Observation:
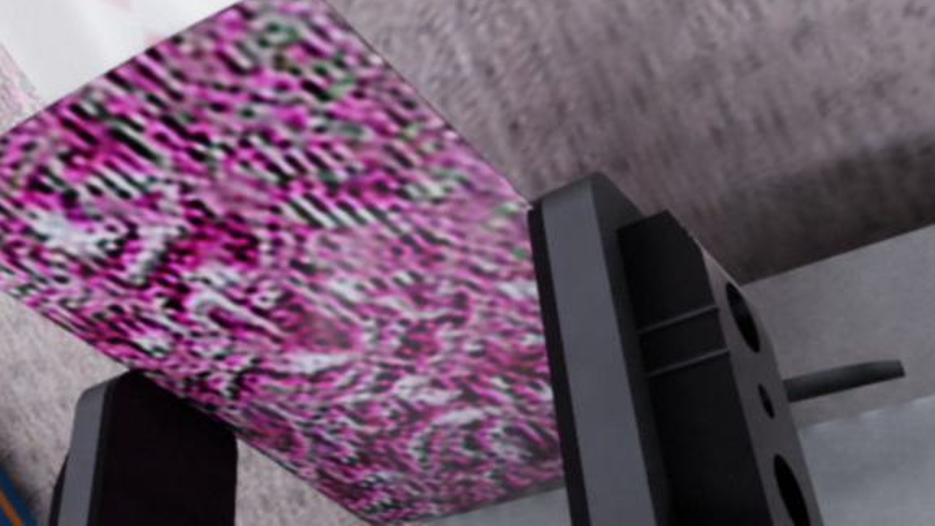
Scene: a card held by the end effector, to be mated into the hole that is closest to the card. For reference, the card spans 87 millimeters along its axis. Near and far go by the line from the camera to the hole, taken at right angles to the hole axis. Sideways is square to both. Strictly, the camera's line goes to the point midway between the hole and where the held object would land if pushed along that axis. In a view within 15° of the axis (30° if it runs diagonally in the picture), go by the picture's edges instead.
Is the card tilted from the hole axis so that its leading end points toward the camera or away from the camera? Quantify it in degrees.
Away, 1 degree

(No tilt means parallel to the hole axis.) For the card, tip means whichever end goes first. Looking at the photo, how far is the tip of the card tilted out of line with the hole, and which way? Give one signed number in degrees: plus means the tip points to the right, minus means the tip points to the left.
3°

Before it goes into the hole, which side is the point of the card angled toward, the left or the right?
It's angled toward the right.
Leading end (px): (545, 480)
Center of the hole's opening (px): (672, 418)
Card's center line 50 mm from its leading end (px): (313, 303)
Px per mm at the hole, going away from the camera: 6.4
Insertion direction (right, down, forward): [0.59, 0.59, 0.56]
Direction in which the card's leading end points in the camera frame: [0.62, 0.54, 0.56]
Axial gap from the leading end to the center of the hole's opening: 9.2 mm
